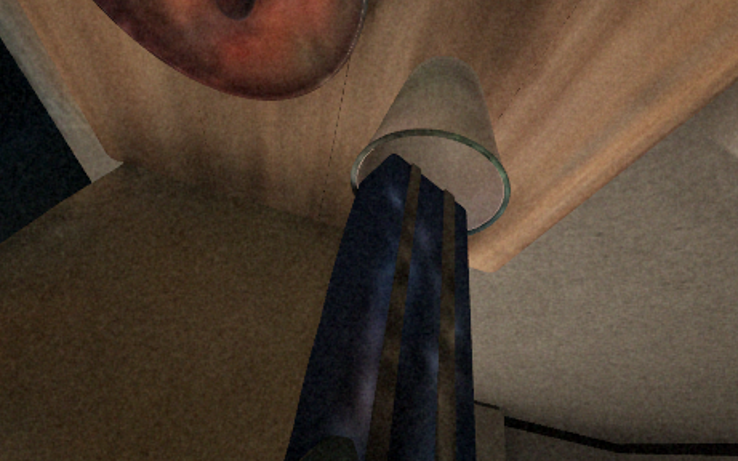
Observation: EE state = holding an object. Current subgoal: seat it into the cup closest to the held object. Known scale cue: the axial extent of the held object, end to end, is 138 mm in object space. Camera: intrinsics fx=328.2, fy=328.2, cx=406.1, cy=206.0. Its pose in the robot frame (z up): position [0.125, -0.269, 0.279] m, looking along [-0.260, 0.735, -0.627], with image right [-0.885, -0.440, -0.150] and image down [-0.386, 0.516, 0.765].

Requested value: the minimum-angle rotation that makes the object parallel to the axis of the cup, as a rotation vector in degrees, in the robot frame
[-8, -1, 0]

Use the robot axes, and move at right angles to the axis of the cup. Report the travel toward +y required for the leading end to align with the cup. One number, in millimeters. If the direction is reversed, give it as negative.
19.2

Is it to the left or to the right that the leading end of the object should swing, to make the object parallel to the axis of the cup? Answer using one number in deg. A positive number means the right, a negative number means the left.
1.9

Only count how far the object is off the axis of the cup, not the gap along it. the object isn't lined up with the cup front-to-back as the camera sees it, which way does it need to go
back, away from the camera

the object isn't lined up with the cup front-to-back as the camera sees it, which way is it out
forward, toward the camera

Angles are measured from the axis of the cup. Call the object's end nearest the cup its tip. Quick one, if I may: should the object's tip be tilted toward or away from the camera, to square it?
Toward

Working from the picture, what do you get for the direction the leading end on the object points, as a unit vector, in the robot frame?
[-0.02, 0.14, -0.99]

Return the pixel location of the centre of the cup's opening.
(427, 196)

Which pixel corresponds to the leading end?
(414, 195)

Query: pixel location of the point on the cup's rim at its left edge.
(354, 184)

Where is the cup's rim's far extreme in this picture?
(419, 237)

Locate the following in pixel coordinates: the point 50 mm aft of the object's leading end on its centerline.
(404, 267)

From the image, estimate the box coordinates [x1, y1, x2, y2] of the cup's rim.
[354, 136, 505, 238]

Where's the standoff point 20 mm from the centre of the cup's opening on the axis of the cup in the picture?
(423, 219)

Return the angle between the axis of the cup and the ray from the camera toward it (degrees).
48.8°

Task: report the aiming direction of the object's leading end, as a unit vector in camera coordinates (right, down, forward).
[0.11, -0.68, 0.73]

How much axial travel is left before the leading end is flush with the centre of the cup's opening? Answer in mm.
21.9 mm

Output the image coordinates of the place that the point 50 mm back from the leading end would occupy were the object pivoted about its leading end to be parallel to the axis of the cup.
(400, 274)

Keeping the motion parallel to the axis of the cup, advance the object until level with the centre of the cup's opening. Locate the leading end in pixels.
(419, 168)
